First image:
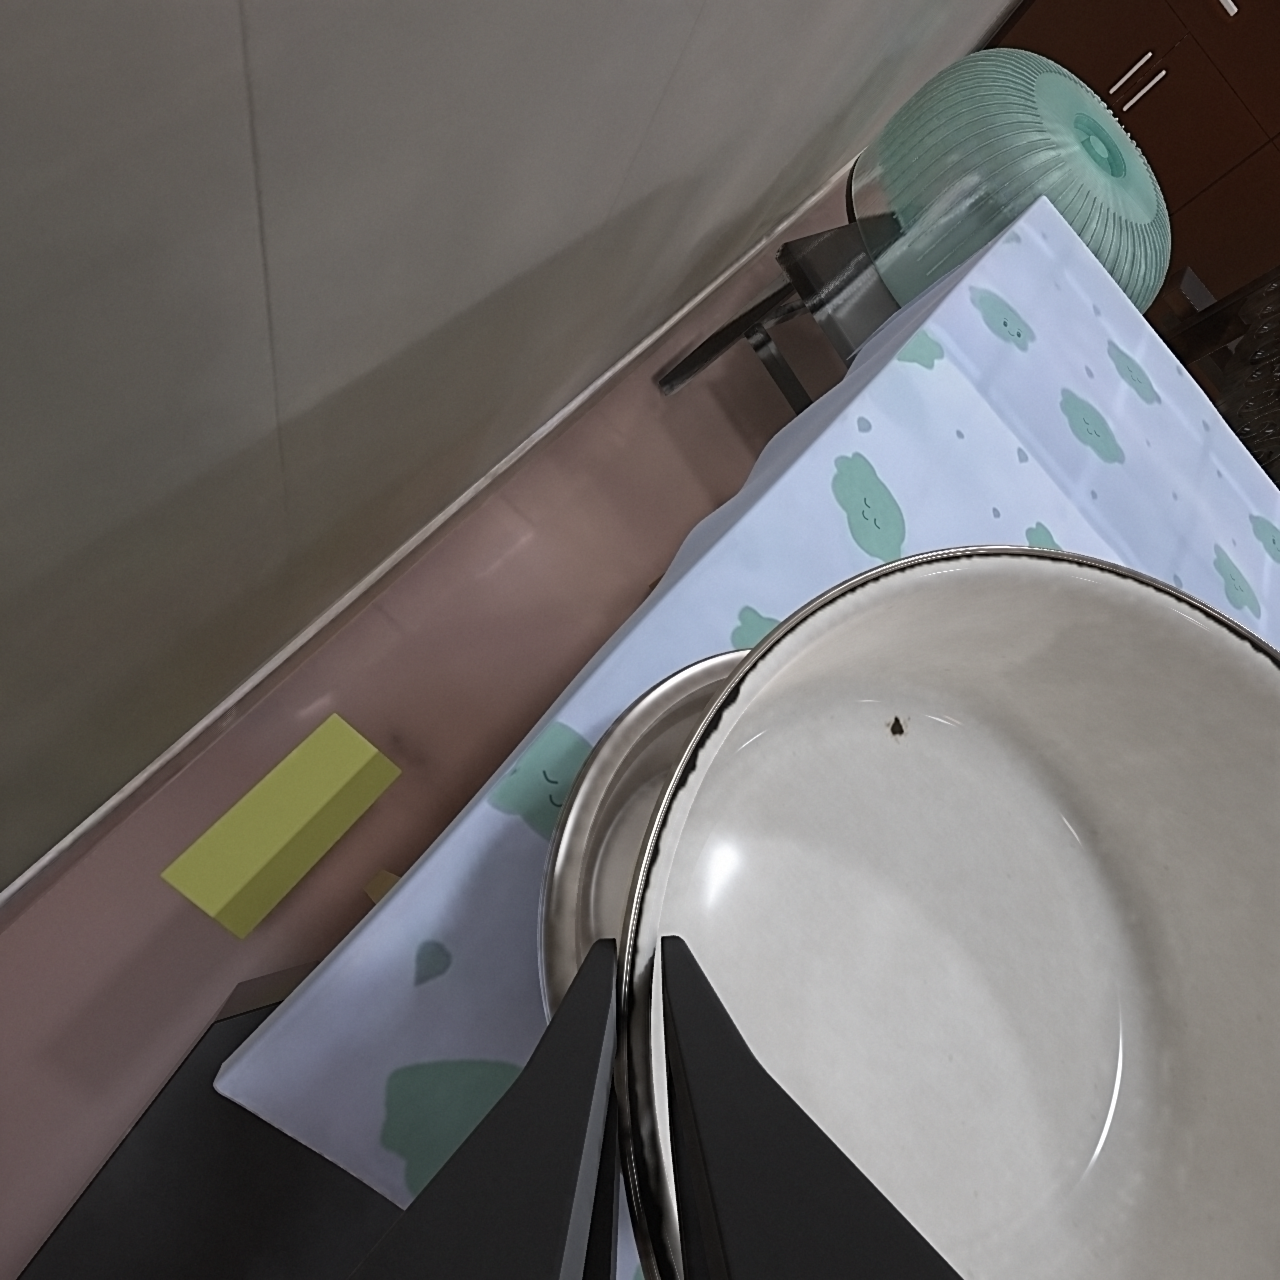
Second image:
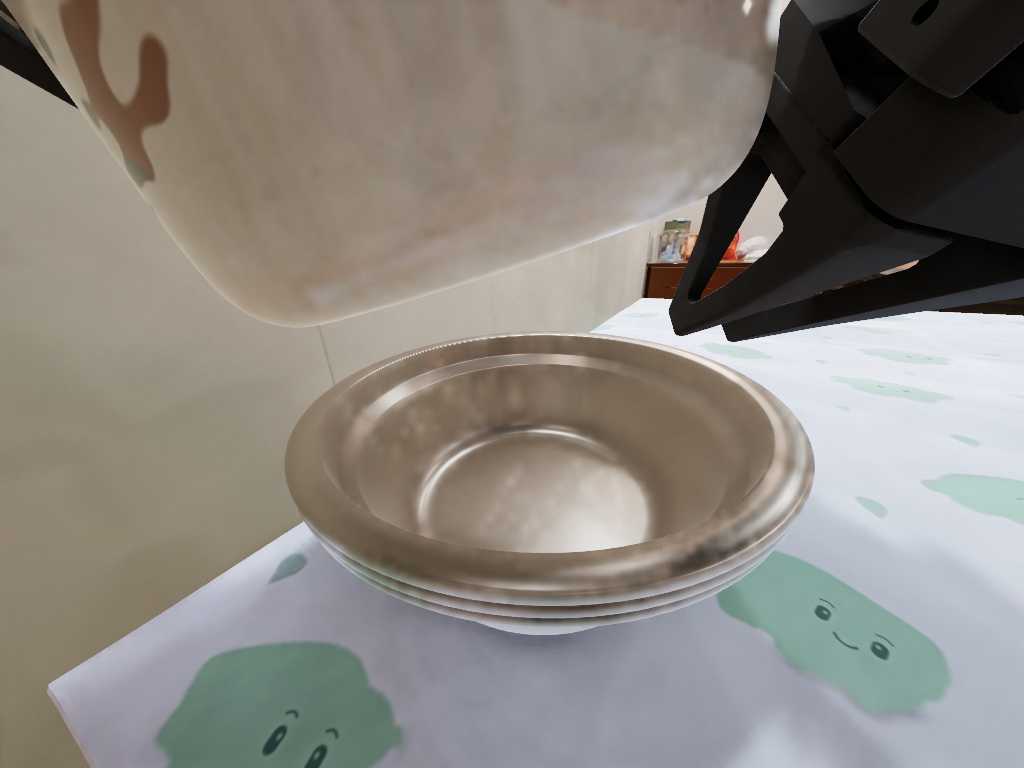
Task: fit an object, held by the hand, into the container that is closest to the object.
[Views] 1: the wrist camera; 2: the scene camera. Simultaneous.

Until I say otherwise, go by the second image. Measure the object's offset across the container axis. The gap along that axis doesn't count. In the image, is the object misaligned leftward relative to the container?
Yes
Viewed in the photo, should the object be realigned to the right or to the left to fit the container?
Right
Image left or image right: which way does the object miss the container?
Image left
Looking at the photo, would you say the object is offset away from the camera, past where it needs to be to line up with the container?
No
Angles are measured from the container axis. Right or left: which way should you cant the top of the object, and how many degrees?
Right, 14 degrees
